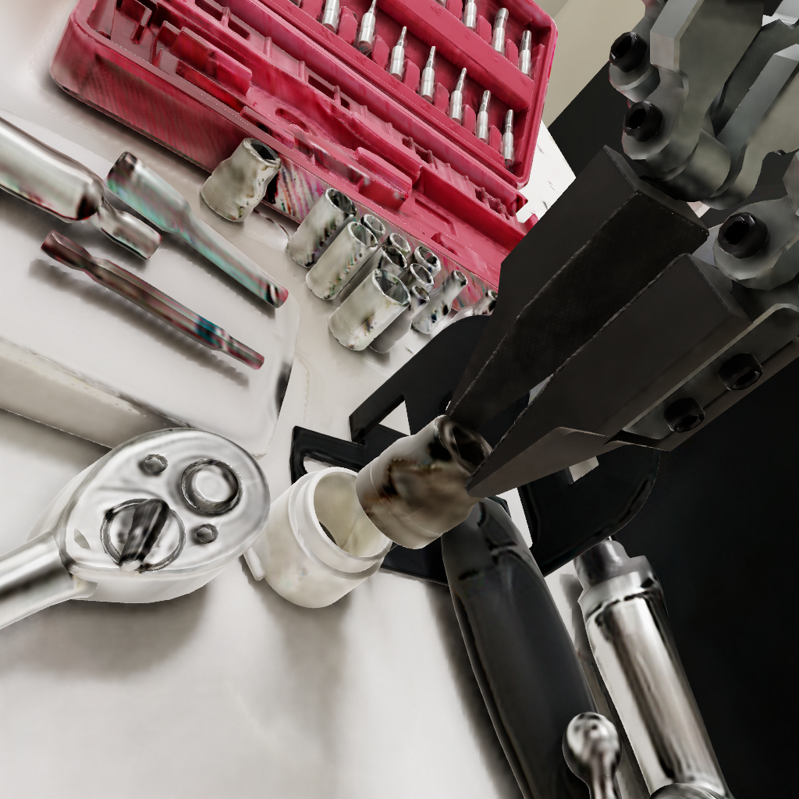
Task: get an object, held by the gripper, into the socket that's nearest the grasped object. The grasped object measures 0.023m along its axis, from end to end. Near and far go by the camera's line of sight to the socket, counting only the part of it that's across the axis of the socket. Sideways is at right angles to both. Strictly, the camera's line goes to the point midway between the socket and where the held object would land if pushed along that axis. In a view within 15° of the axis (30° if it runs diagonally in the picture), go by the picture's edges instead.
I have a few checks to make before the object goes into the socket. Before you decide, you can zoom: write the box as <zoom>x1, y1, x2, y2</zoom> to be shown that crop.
<zoom>280, 390, 500, 610</zoom>
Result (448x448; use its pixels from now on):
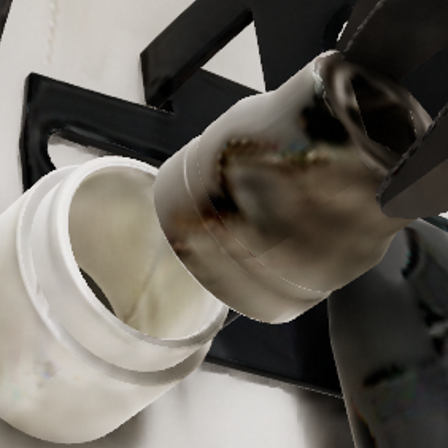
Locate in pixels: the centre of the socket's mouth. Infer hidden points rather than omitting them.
(149, 250)
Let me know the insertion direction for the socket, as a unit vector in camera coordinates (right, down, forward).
[-0.61, 0.59, 0.53]
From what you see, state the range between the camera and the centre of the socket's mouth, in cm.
15.9 cm
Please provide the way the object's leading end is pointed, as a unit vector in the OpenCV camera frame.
[-0.64, 0.59, 0.50]
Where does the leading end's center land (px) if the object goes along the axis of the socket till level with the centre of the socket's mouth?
(168, 291)
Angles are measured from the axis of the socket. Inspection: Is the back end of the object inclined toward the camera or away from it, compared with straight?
The back end is inclined 2° away from the camera.
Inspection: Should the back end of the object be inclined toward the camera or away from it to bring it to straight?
The back end should be inclined 2° toward the camera.
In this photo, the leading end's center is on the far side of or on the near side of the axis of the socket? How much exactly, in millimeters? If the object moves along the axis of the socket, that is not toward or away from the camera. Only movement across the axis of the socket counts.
1.9 mm to the near side
